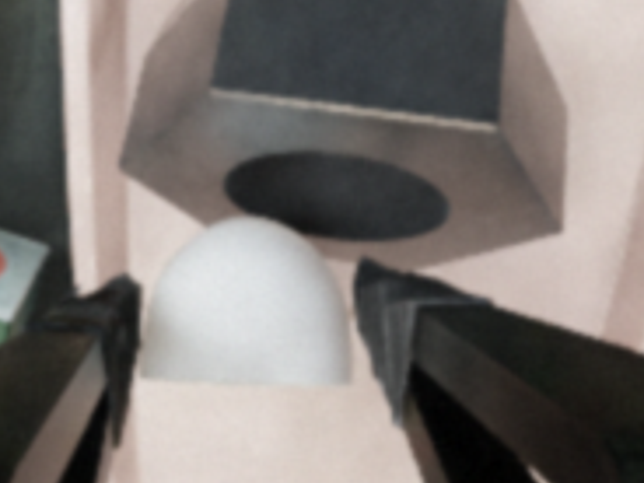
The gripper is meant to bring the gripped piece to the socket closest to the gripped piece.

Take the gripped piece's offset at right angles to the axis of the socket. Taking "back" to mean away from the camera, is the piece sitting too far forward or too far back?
too far back

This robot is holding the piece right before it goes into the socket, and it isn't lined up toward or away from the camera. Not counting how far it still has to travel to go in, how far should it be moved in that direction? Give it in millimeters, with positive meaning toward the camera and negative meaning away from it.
+4.0 mm

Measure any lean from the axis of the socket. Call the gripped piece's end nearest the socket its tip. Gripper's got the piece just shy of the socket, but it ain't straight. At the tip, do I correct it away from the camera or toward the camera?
Away

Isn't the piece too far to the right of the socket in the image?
No

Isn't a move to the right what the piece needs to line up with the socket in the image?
Yes

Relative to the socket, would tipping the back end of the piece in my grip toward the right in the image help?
No

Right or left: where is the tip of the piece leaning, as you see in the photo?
left
